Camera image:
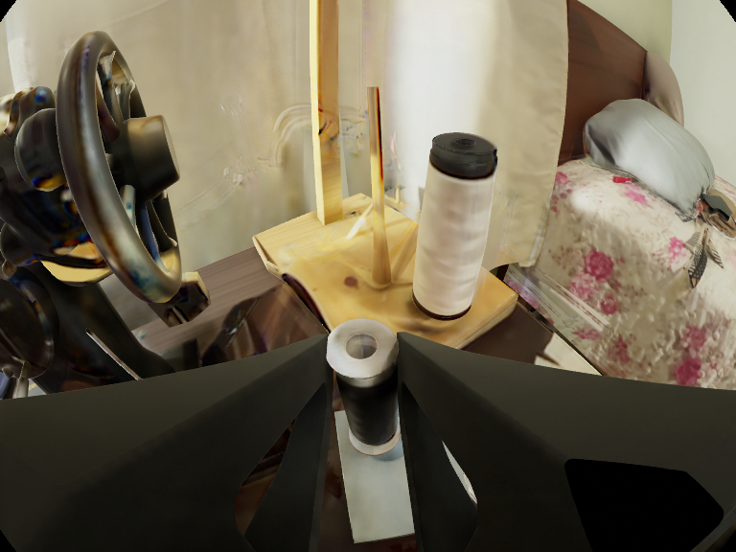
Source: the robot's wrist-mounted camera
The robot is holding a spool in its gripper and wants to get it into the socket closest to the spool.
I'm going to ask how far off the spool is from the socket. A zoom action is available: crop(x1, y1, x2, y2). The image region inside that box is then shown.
crop(250, 300, 450, 500)
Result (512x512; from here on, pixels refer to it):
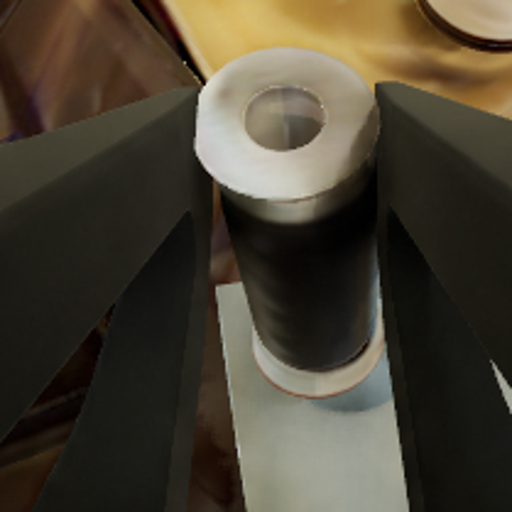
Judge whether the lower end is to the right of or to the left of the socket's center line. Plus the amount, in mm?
left, 5 mm
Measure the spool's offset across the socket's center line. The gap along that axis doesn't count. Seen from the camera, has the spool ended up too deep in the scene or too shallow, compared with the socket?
Too shallow
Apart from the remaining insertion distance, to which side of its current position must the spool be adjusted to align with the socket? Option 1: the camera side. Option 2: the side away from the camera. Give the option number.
2
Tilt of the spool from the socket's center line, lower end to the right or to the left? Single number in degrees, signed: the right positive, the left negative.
0
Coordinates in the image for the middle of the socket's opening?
(349, 351)
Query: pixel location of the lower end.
(317, 343)
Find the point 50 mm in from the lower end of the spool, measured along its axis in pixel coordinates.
(288, 181)
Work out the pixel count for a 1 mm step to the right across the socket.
5.8
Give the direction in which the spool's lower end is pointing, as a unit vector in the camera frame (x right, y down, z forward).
[0.08, 0.76, 0.65]
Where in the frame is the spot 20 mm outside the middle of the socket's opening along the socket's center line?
(346, 309)
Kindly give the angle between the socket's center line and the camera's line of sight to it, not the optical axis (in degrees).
20°
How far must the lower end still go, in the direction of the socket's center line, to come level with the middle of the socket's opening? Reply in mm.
14 mm
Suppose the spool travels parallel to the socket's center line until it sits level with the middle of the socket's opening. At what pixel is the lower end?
(322, 369)
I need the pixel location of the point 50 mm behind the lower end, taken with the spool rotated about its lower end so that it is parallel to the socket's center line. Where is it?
(290, 179)
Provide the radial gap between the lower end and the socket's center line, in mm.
6 mm
